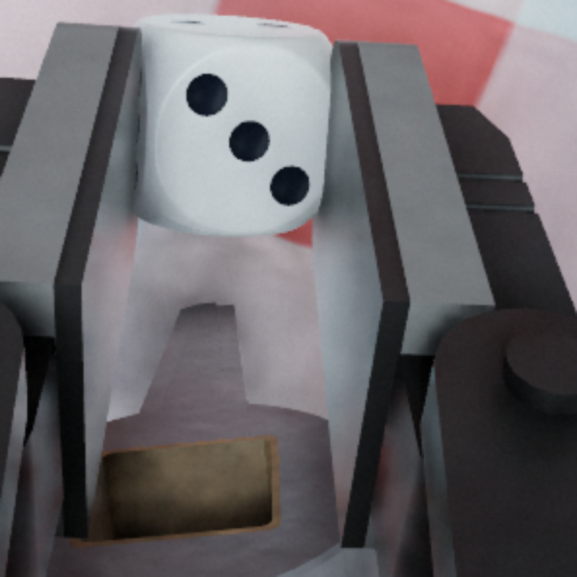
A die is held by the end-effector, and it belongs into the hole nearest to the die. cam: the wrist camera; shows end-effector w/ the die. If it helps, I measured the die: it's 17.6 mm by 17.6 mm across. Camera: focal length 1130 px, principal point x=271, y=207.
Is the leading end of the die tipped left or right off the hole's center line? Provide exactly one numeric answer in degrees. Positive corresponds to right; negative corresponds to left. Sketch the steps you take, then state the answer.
Leading end at x=219, y=212
10 mm back along its center line: x=226, y=107
If it were straight, that would be at x=208, y=107
The difference has a component of 17.7 px right
At about 10.9 px/mm, that's 17.7 / 10.9 = 1.6 mm
Its back end leans asin(1.6 / 10) = 9° that way, so its leading end points left
=> -9
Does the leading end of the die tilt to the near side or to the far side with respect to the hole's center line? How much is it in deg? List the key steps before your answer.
Leading end at x=219, y=212
10 mm back along its center line: x=226, y=107
If it were straight, that would be at x=208, y=107
The difference has a component of 0.6 px to the near side
At about 1.74 px/mm, that's 0.6 / 1.74 = 0.3 mm
Its back end leans asin(0.3 / 10) = 2° that way, so its leading end points to the far side
=> Far side, 2 degrees
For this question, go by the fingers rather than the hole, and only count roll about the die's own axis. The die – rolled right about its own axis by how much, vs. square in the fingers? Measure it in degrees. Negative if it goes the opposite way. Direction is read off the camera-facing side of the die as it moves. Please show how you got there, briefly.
Across its leading end, its midline runs from x=127, y=213 to x=308, y=211
Square in the fingers, that would run from x=126, y=207 to x=312, y=217
So it's rolled about 13° right
=> 13
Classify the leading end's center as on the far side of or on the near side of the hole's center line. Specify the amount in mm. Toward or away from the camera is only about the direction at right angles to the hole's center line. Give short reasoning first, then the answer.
Leading end at x=219, y=212, hole at x=181, y=486
Gap along the axis ≈ 28.1 mm
Pushed straight in, it lands at x=249, y=483
Its miss has a component of 5.8 px to the near side
Scale that way ≈ 4.73 px/mm
Offset = 5.8 / 4.73 = 1.2 mm
=> Near side, 1.2 mm
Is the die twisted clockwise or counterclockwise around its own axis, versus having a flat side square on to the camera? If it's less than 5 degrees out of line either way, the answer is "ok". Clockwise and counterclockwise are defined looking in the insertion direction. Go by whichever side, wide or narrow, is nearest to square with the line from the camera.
Counterclockwise
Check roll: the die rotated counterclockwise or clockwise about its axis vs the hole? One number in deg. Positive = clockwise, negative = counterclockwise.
-15
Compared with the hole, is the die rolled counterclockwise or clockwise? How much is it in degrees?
Counterclockwise, 15 degrees
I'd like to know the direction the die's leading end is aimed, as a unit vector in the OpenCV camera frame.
[-0.07, 0.96, 0.26]
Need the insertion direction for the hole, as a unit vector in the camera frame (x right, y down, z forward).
[0.10, 0.96, 0.24]
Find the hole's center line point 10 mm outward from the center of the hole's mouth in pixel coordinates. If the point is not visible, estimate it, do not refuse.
x=169, y=395
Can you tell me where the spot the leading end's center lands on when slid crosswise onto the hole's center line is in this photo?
x=146, y=217
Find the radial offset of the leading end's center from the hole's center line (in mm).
7.0 mm
